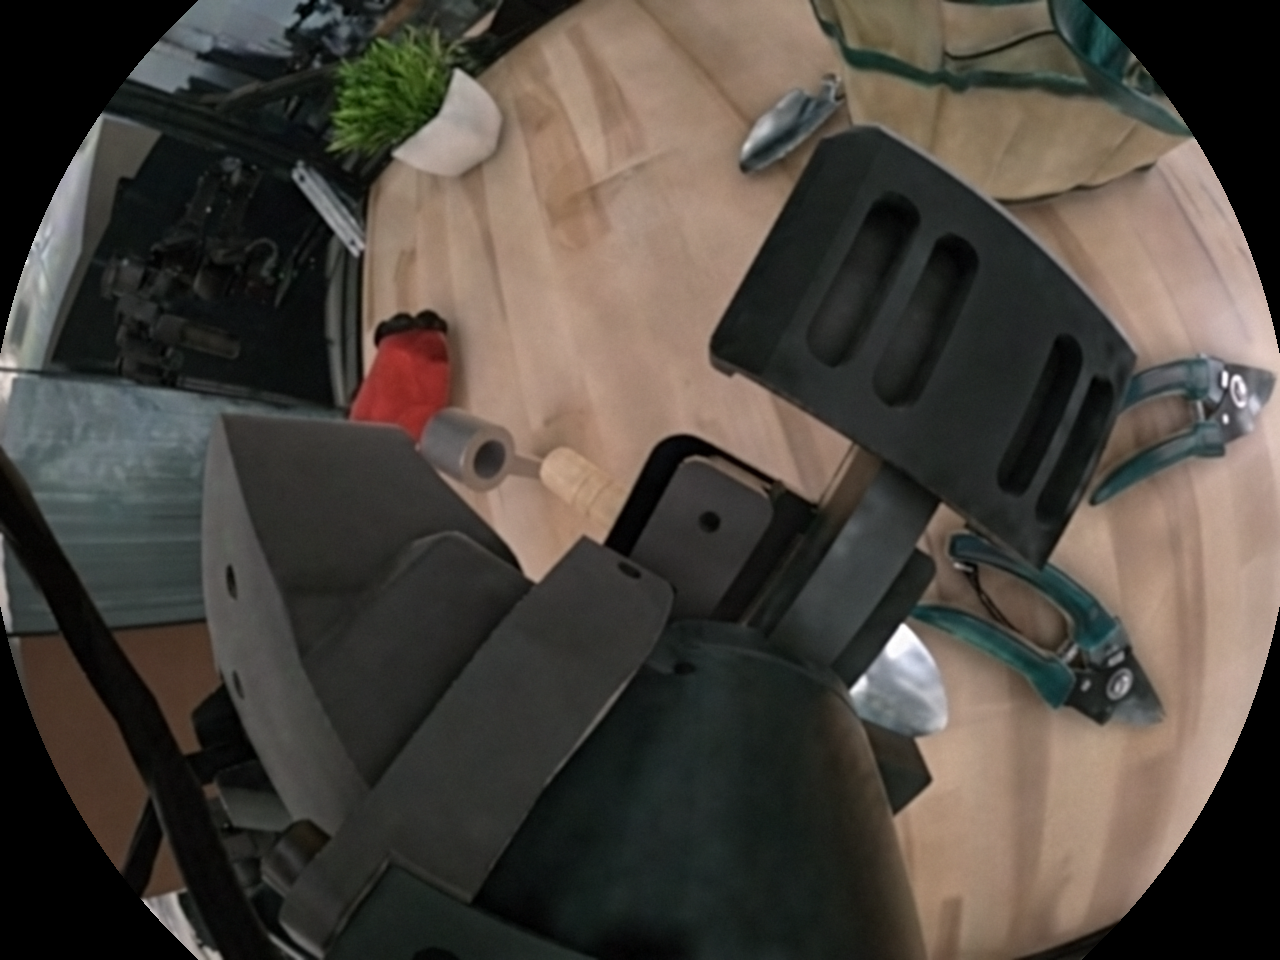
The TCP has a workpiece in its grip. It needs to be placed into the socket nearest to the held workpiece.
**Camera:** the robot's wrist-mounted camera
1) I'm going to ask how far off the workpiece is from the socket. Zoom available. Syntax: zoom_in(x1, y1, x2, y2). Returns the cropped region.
zoom_in(450, 310, 640, 500)
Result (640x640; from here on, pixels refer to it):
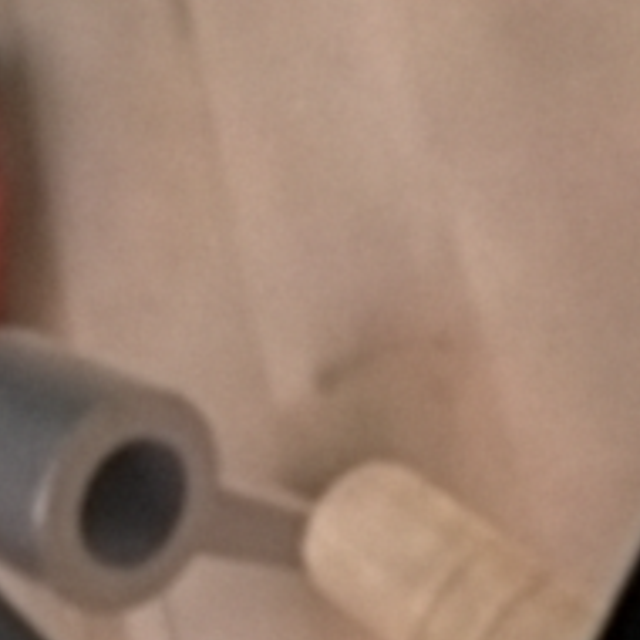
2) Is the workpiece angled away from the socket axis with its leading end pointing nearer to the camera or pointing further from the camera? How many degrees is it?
7 degrees nearer
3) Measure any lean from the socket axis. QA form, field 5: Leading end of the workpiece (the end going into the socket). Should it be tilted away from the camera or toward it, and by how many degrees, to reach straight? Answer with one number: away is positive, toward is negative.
7°
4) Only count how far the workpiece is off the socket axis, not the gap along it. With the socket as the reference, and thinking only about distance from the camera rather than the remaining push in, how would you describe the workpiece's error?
Further from the camera than the target
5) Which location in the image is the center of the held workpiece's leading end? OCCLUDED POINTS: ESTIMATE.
(342, 513)
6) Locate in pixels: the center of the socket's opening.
(134, 504)
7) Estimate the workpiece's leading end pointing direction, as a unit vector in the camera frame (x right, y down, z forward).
[-0.78, -0.52, 0.35]
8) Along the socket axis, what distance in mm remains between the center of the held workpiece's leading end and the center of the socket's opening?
30 mm
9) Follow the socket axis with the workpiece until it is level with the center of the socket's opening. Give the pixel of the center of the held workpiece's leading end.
(169, 439)
